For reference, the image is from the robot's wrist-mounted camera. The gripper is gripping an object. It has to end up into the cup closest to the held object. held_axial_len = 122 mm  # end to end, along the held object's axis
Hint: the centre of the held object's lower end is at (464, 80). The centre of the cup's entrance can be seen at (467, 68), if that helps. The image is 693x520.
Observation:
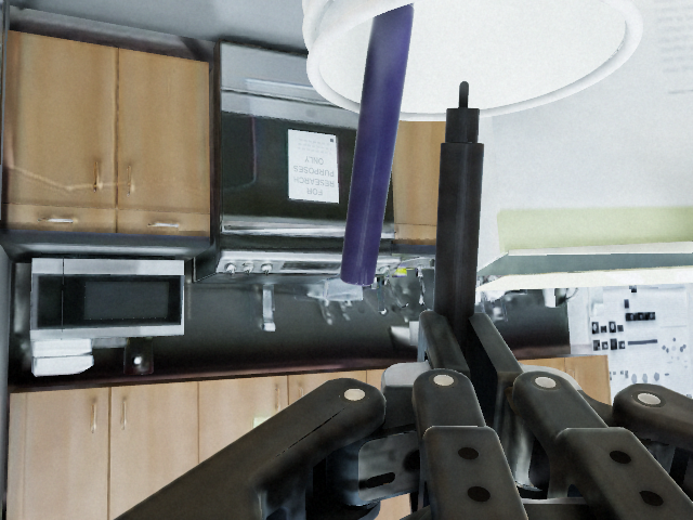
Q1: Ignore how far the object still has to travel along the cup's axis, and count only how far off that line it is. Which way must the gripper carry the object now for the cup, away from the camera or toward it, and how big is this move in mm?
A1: Toward the camera, 3.6 mm.
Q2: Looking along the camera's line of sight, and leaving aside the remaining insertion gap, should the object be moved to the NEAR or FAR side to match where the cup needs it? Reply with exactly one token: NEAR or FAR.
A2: NEAR
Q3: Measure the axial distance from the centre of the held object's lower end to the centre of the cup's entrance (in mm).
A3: 1.5 mm
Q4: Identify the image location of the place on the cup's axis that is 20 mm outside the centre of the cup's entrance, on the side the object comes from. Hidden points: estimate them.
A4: (472, 147)
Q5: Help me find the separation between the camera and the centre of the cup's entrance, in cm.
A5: 15.8 cm
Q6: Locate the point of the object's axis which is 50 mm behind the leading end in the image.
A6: (454, 274)
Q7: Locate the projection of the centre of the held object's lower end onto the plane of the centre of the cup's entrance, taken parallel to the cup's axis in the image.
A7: (464, 75)
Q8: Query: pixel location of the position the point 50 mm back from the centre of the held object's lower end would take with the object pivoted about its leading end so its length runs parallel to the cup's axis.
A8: (477, 277)
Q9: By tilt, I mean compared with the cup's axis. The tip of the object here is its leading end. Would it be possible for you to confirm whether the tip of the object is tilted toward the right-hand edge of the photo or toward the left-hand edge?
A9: It is tilted toward the right-hand edge.
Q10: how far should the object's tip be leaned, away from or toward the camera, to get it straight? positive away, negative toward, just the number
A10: +14.5°
